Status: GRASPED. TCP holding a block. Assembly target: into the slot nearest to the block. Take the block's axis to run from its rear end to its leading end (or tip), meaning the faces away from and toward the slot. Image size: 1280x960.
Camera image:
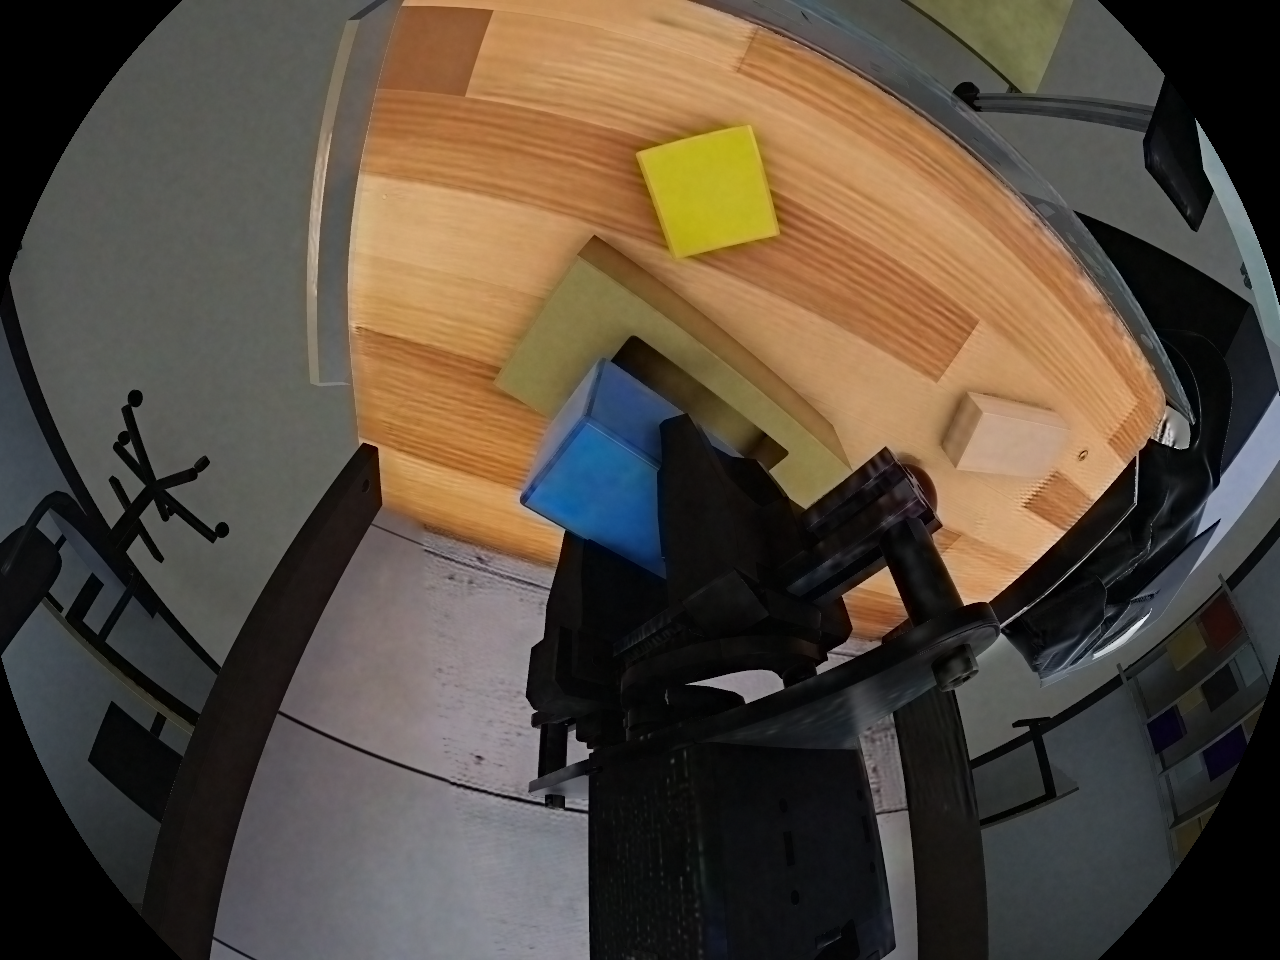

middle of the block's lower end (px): (665, 456)

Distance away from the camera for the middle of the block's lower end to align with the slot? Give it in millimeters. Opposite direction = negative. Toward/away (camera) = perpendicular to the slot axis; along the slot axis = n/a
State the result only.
+5.2

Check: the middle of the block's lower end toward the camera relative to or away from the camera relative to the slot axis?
toward
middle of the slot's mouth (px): (685, 430)
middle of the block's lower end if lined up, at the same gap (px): (686, 472)

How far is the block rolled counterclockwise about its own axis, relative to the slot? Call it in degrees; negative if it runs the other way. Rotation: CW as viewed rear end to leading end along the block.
0
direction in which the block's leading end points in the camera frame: [0.06, -0.63, 0.77]
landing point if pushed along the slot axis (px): (666, 416)

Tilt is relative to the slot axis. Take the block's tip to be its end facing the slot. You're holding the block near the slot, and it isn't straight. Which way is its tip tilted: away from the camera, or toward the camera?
away

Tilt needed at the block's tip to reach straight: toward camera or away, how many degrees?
Toward, 2°
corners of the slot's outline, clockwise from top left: (632, 333), (791, 453), (724, 506), (571, 408)
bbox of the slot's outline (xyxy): [571, 333, 791, 506]
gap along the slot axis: 19.8 mm
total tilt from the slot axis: 2°
